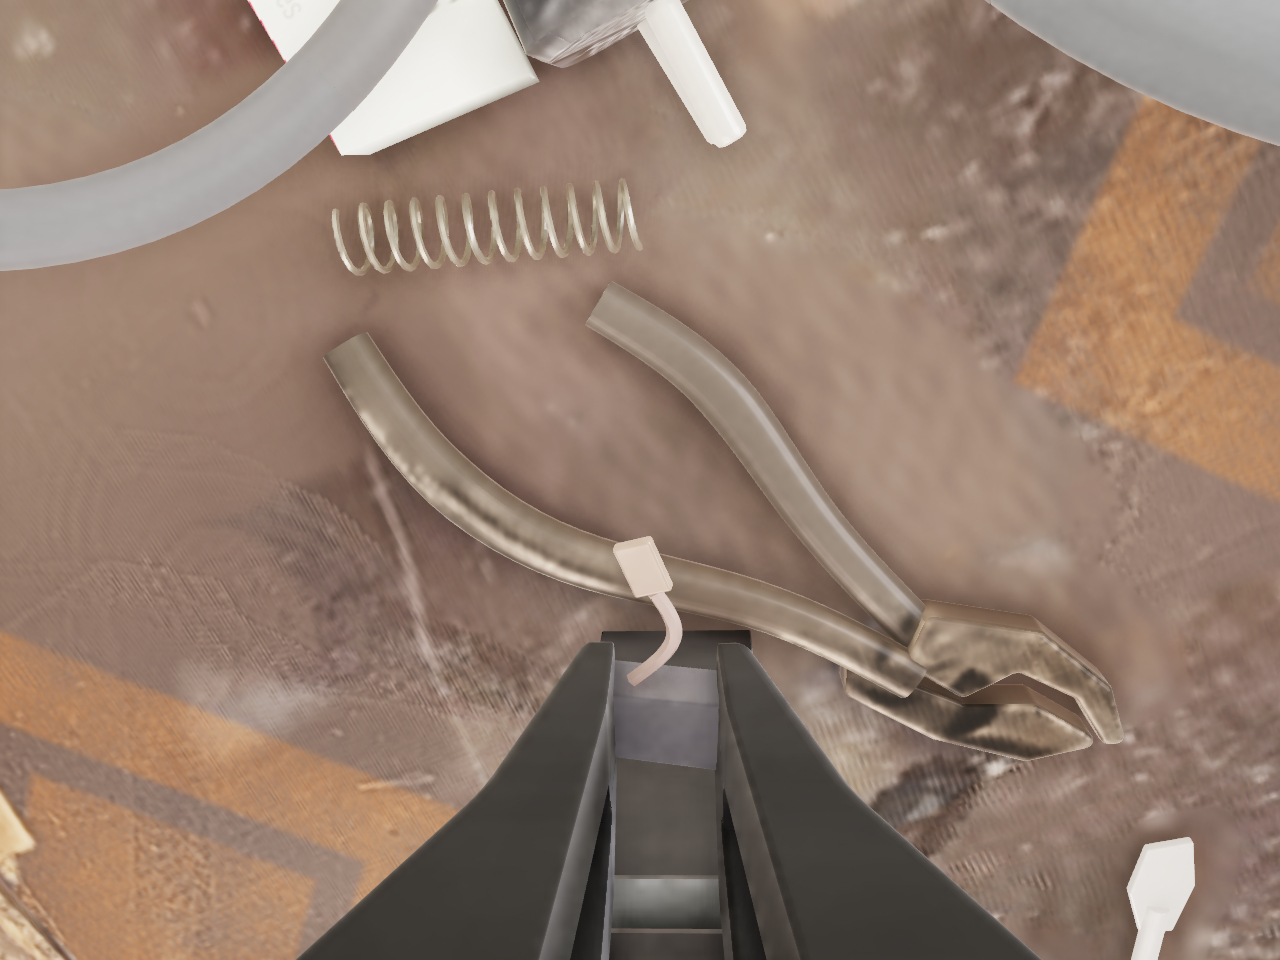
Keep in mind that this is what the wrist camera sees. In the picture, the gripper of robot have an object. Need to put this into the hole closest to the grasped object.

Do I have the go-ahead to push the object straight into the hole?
Not yet. Tilt the object's back end 17° to the far side, pivoting on its leading end. Roll it 8° counterclockwise, as seen from its back end. Then push it straight in.
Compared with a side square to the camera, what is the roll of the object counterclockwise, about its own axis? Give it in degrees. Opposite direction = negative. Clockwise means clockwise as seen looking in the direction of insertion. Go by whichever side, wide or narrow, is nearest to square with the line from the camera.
-11
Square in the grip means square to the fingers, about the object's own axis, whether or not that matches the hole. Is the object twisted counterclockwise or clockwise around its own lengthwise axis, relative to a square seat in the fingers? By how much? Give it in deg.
Clockwise, 9°
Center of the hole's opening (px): (673, 903)
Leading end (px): (666, 747)
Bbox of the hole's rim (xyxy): [602, 878, 743, 929]
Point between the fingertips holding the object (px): (665, 686)
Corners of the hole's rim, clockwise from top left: (608, 878), (740, 879), (743, 929), (602, 928)
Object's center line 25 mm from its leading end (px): (659, 571)
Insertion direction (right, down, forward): [0.03, 0.95, 0.32]
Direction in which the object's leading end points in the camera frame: [0.04, 0.81, 0.58]
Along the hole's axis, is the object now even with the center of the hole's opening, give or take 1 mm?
No
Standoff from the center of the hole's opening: 21 mm
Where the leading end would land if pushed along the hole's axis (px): (671, 905)
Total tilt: 17°
